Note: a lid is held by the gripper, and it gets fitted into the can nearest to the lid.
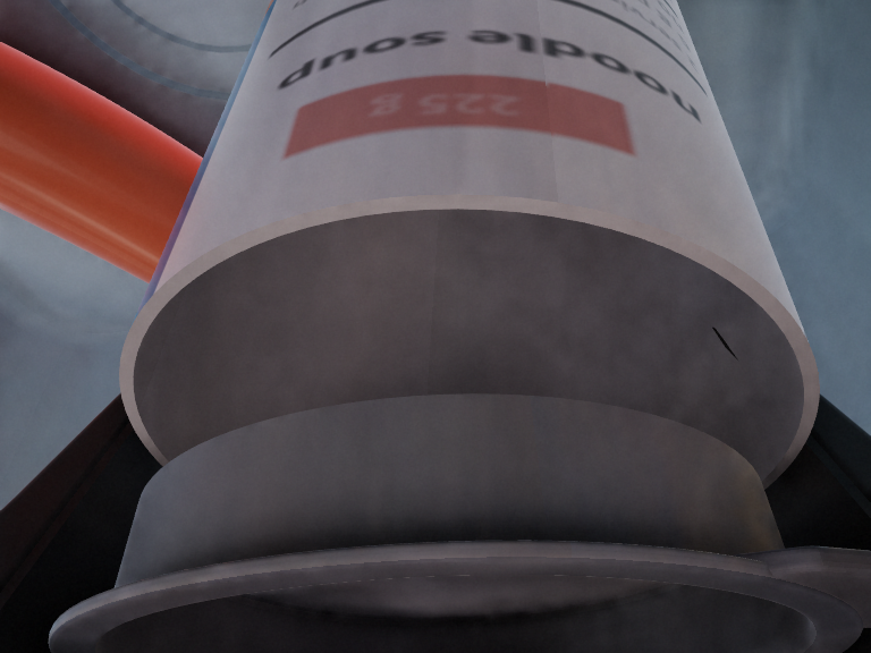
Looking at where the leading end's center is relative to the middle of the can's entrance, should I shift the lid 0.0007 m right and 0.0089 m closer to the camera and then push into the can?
Not yet. Tilt the lid's tail end 4 degrees left and 4 degrees closer to the camera, pivoting on its leading end. Then make that move, and slide it straight in.
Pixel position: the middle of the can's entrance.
(459, 451)
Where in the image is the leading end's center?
(450, 541)
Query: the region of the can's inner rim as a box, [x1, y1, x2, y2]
[135, 209, 806, 566]
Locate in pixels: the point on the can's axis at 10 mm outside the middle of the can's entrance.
(457, 554)
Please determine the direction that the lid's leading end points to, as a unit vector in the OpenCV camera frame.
[-0.02, -0.81, 0.59]
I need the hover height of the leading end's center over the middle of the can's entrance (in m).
0.0052
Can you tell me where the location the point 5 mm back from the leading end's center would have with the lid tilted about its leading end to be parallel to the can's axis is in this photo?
(448, 591)
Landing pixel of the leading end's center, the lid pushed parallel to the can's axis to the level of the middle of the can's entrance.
(451, 493)
